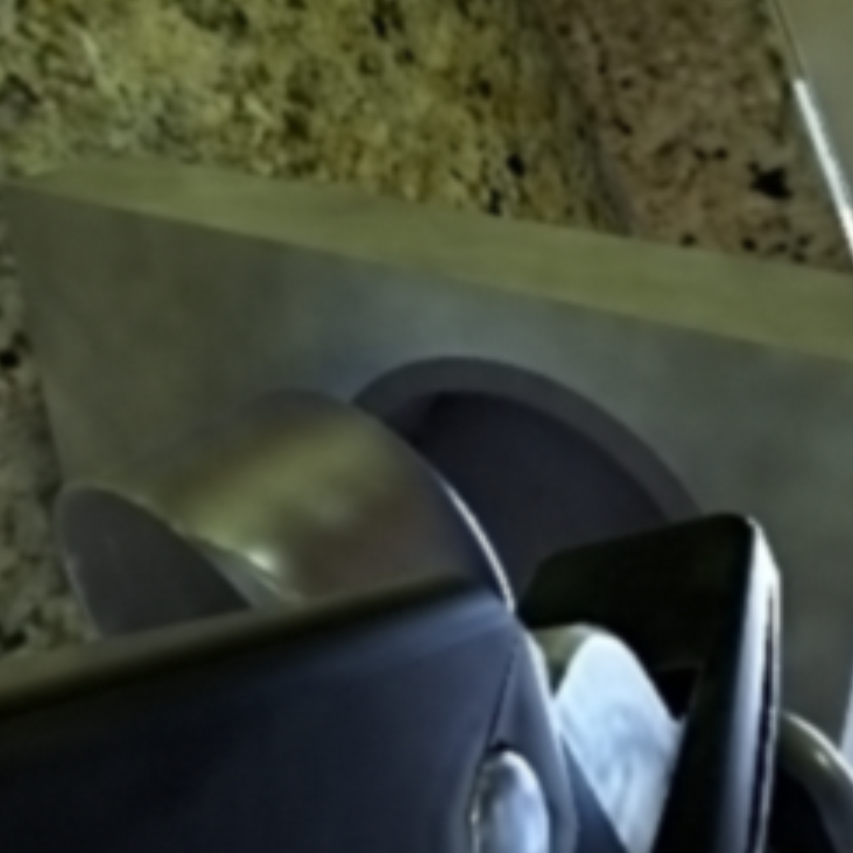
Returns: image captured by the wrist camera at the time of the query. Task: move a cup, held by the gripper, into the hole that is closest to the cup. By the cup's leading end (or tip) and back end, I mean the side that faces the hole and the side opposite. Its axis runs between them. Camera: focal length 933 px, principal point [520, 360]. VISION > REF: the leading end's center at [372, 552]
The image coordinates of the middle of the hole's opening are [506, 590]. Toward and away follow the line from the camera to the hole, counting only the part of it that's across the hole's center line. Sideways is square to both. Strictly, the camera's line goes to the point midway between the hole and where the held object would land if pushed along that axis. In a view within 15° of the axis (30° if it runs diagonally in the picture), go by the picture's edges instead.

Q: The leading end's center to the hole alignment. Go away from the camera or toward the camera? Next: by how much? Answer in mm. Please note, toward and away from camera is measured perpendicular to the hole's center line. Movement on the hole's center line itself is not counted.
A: toward, 13 mm
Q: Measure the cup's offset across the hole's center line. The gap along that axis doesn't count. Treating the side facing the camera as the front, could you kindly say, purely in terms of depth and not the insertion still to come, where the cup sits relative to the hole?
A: Behind it
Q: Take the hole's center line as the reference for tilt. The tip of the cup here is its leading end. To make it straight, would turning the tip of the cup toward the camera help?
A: No
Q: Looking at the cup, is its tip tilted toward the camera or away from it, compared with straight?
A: toward
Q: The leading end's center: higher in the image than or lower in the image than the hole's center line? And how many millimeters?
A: higher, 20 mm
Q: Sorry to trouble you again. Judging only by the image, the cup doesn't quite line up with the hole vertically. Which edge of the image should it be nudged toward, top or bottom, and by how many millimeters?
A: Bottom, 20 mm
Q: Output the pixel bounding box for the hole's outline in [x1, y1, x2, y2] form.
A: [342, 390, 710, 773]
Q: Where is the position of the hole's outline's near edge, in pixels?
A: [641, 484]
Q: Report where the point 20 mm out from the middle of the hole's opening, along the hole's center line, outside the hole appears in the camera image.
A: [435, 662]
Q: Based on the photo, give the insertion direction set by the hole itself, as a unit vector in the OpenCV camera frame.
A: [0.52, -0.34, 0.78]
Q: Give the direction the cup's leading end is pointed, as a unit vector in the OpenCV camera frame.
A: [0.59, -0.45, 0.67]
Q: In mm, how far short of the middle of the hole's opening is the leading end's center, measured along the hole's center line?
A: 6 mm
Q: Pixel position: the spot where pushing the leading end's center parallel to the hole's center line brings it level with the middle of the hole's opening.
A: [392, 536]
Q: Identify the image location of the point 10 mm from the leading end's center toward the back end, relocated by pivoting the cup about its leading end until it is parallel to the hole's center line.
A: [332, 583]
